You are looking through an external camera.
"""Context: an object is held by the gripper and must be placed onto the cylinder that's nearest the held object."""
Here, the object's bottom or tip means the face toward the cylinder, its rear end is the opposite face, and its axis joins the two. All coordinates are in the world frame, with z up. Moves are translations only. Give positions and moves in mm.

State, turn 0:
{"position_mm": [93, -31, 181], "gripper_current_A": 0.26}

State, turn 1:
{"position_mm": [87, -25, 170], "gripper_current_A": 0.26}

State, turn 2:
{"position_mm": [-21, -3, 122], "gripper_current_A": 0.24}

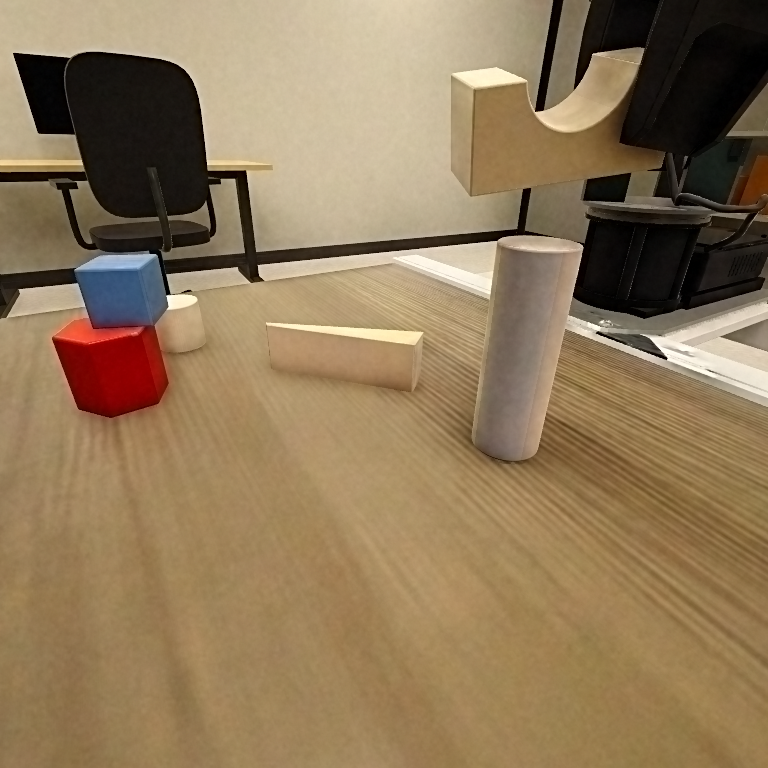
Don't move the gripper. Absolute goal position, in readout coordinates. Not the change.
[-21, -3, 122]
